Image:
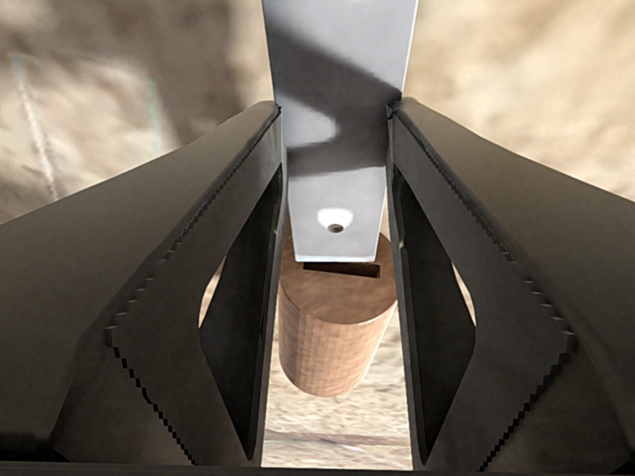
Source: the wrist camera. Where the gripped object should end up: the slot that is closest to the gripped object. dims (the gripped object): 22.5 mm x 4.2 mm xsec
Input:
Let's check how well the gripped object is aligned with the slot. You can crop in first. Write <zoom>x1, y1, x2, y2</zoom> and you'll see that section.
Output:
<zoom>120, 0, 490, 370</zoom>
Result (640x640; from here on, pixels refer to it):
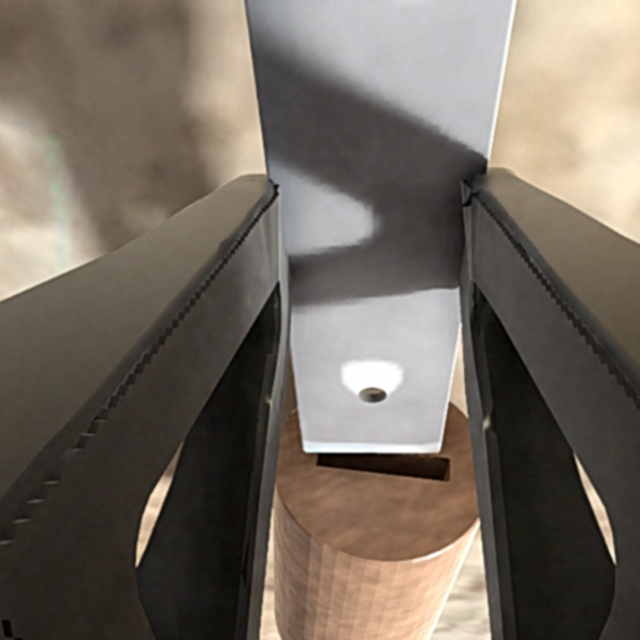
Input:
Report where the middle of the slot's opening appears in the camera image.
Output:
[383, 461]
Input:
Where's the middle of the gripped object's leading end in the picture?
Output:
[371, 442]
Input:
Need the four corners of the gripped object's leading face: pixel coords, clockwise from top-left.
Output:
[304, 431], [438, 432], [440, 454], [302, 453]
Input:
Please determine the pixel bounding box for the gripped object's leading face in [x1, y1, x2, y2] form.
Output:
[302, 431, 440, 454]
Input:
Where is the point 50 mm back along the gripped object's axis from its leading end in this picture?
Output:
[375, 223]
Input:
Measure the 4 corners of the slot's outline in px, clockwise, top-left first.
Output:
[317, 442], [450, 458], [449, 482], [314, 465]
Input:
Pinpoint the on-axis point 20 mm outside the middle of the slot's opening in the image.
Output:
[397, 391]
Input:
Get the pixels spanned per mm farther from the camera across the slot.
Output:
4.9
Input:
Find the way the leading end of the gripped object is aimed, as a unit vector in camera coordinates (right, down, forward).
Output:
[0.02, 0.53, 0.85]
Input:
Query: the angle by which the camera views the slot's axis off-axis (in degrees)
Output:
33 degrees
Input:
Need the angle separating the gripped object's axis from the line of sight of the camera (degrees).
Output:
30 degrees
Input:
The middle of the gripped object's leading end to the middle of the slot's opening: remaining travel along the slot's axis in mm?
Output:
5.5 mm
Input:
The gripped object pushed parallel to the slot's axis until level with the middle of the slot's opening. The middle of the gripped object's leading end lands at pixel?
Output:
[368, 460]
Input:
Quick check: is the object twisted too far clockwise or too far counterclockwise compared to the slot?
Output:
counterclockwise
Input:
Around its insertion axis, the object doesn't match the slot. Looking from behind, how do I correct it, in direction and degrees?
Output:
Clockwise by 5°
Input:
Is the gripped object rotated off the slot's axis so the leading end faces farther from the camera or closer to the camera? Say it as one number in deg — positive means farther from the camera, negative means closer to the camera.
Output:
5
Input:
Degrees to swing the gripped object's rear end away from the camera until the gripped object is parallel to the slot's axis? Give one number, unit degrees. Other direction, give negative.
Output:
5
